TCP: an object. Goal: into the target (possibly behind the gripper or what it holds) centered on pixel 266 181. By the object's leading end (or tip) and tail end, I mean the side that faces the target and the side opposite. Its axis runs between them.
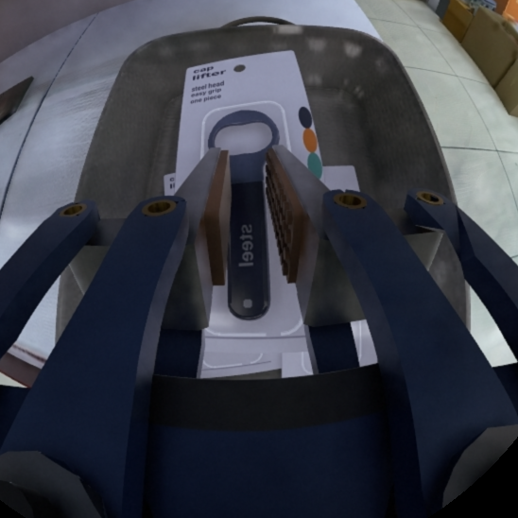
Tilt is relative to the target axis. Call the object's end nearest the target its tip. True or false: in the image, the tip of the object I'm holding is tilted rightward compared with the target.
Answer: True
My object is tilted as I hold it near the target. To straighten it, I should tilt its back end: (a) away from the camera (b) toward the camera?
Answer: a
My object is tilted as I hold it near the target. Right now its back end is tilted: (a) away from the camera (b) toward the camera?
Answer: b
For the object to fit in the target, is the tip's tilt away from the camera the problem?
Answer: Yes
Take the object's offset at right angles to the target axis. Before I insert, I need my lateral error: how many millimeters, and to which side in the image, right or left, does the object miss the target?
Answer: 9.8 mm, left
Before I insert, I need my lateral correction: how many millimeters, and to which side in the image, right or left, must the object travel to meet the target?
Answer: 9.8 mm, right
